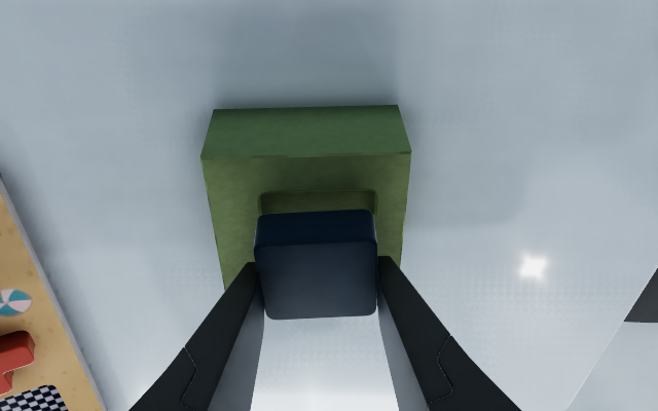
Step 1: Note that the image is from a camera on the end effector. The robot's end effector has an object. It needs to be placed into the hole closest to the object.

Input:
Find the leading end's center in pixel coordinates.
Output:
(318, 251)
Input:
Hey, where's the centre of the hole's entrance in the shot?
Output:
(318, 236)
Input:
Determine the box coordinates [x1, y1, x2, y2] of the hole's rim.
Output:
[256, 188, 378, 278]
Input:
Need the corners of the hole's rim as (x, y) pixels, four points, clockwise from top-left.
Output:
(256, 192), (378, 188), (373, 275), (266, 278)
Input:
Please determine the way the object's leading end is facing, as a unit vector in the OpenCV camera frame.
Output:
[-0.02, -0.66, 0.75]
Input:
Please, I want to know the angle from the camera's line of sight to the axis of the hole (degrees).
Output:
41 degrees
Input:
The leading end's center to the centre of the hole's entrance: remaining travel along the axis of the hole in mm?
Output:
6.1 mm
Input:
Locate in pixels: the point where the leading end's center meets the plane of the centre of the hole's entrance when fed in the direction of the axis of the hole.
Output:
(317, 237)
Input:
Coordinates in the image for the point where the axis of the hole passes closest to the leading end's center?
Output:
(319, 250)
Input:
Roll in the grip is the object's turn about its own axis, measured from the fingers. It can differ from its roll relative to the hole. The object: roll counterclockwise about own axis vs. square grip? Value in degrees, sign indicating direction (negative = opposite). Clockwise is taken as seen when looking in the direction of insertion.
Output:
0
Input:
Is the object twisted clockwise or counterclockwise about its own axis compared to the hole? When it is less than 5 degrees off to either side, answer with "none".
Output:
none
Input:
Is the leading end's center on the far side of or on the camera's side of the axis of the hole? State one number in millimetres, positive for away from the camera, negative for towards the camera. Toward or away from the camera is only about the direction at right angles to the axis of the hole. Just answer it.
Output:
0.3
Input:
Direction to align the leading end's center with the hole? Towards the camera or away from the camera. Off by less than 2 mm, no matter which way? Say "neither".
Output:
neither
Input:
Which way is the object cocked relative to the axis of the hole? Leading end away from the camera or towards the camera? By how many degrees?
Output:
towards, 4 degrees
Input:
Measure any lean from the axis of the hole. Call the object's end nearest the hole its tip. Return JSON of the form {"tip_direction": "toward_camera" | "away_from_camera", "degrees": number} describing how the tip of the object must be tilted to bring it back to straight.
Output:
{"tip_direction": "away_from_camera", "degrees": 4}
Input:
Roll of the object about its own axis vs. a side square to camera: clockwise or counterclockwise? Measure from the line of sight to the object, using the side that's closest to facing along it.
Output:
counterclockwise
